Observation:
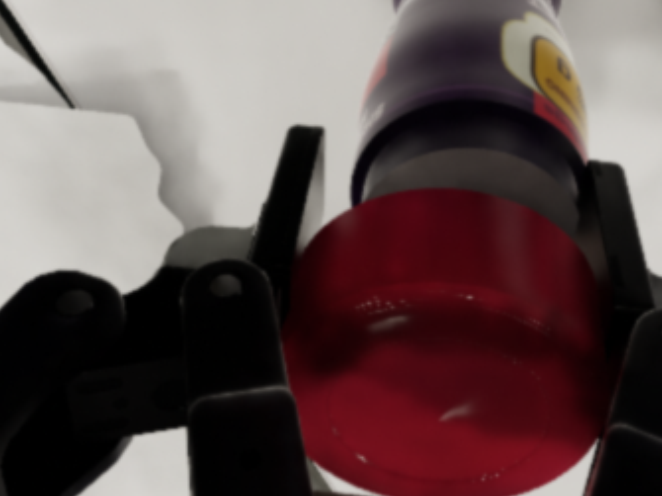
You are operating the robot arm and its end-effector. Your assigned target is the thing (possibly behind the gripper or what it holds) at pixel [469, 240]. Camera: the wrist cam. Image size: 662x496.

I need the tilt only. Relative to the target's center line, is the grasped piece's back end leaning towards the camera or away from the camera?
Away

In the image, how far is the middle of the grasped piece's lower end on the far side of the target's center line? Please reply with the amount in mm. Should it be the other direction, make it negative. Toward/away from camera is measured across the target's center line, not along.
-2.6

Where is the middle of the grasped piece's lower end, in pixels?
(444, 304)

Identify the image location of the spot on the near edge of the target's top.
(474, 147)

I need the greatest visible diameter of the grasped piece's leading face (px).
306

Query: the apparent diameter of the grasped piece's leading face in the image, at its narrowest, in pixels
215

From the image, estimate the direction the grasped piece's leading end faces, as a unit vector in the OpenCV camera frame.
[0.05, -0.53, 0.84]

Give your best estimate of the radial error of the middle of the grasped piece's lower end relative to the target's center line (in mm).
4.7
